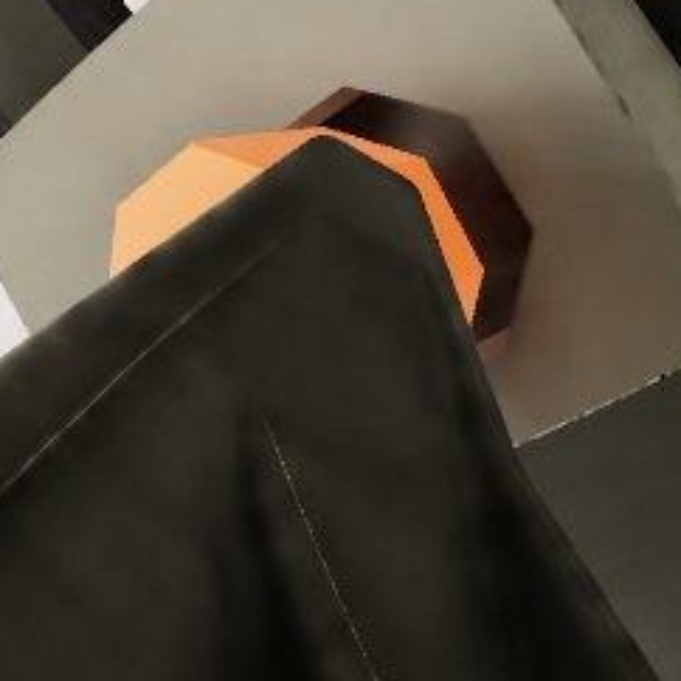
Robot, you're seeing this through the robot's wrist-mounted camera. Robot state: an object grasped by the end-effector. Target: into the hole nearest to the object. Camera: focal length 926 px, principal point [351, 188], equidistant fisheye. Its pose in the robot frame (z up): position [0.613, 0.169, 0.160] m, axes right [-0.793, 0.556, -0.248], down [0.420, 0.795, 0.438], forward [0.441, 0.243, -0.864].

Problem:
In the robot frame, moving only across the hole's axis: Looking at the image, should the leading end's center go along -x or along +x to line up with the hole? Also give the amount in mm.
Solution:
-x, 3 mm
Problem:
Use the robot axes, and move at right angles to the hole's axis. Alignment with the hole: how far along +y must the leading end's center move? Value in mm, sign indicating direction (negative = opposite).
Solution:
-1
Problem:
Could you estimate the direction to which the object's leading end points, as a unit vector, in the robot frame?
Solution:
[-0.12, 0.42, -0.90]
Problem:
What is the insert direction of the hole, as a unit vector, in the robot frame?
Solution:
[0.00, 0.30, -0.95]
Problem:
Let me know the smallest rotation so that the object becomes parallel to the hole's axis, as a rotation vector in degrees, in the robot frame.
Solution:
[-7, -7, -2]
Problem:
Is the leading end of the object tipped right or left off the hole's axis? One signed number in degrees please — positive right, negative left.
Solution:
+9.5
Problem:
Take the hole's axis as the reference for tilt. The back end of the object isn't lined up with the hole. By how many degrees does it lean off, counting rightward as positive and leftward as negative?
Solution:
-9.5°
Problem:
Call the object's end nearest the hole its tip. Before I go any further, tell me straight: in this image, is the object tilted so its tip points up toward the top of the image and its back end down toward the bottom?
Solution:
No
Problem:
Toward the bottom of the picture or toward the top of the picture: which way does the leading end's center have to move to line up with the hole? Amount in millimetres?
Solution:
Up, 3 mm
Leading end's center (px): [347, 277]
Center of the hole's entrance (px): [374, 247]
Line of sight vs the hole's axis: 26.7 degrees
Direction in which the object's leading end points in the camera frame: [0.55, -0.12, 0.83]
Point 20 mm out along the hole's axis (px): [286, 301]
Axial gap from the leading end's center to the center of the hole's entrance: 4 mm
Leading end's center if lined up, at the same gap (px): [360, 256]
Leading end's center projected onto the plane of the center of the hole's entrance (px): [361, 268]
